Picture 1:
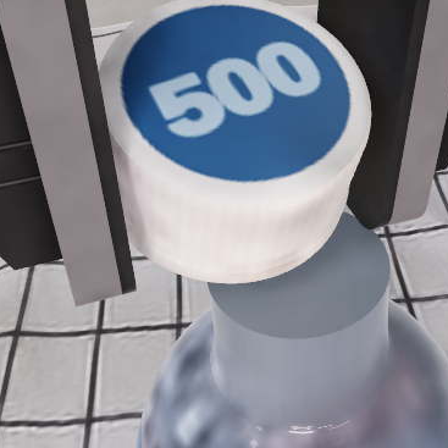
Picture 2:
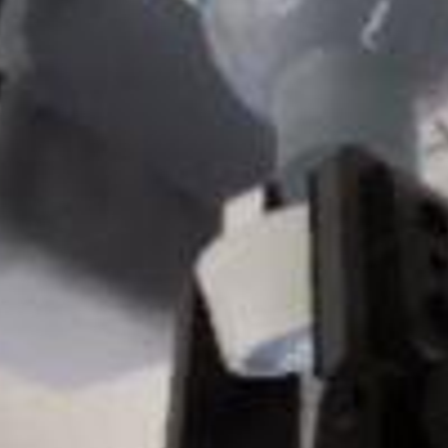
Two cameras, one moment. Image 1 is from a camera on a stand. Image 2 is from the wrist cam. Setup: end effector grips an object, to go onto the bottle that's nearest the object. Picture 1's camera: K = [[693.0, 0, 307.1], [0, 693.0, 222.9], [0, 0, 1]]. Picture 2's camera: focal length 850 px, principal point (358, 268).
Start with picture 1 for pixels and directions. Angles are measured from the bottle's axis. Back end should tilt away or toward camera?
away
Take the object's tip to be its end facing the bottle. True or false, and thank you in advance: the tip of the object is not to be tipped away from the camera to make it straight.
True
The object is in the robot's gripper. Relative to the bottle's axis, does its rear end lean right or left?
right
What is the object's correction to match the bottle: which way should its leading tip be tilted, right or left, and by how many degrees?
Right, 10 degrees
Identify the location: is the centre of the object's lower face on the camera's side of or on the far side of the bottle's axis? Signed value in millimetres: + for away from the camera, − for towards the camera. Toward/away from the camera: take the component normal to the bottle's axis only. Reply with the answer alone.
5.6
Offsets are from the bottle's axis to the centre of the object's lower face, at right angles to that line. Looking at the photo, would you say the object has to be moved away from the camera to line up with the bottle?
No
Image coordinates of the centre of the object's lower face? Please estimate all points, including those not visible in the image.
(226, 174)
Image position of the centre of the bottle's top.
(297, 264)
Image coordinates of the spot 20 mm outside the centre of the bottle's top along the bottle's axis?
(292, 147)
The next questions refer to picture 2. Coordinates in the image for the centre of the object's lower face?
(289, 247)
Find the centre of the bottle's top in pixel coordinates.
(349, 187)
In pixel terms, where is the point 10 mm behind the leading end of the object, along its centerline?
(306, 302)
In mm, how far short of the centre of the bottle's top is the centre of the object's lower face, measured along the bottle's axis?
12.3 mm
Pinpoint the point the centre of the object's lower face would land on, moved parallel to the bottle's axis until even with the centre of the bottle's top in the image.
(291, 186)
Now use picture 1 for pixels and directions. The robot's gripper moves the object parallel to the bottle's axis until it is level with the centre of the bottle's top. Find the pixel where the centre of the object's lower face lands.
(235, 241)
